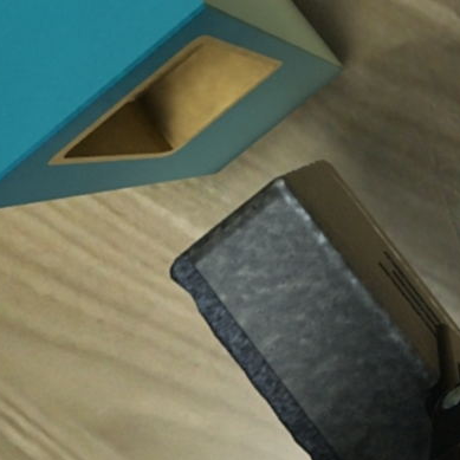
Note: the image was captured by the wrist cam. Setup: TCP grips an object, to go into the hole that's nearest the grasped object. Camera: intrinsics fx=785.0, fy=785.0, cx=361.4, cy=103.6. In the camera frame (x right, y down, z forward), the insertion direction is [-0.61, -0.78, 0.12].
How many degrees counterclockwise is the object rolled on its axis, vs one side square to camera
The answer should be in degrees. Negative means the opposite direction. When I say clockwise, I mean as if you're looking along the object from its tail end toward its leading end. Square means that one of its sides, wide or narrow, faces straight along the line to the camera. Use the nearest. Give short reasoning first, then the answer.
Across its leading end, its midline runs from (204, 243) to (304, 163)
Square to the camera, that would run from (200, 245) to (306, 163)
So it's rolled about 17° counterclockwise
So: 17

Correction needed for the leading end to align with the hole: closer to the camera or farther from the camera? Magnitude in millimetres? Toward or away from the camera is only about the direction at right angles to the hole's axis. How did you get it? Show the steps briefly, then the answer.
Leading end at (254, 203), hole at (183, 106)
Gap along the axis ≈ 25.9 mm
Pushed straight in, it lands at (186, 112)
Its miss has a component of 7.1 px farther from the camera
Scale that way ≈ 1.11 px/mm
Offset = 7.1 / 1.11 = 6.4 mm
So: 6.4 mm closer

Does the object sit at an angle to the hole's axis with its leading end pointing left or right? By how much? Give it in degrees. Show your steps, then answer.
Leading end at (254, 203)
50 mm back along its center line: (393, 385)
If it were straight, that would be at (392, 388)
The difference has a component of 2.9 px right
At about 4.69 px/mm, that's 2.9 / 4.69 = 0.6 mm
Its tail end leans asin(0.6 / 50) = 1° that way, so its leading end points left
So: 1° left

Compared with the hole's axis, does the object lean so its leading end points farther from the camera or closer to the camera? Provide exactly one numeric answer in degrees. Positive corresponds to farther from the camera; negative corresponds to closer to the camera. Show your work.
If it were straight, the object would be seen about 84° from end-on
It's seen about 86° from end-on
Its tail end leans 86 - 84 = 2° farther from the camera, so its leading end points closer to the camera
So: -2
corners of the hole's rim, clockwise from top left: (57, 159), (199, 41), (276, 66), (171, 152)
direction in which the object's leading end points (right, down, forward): [-0.62, -0.78, 0.08]
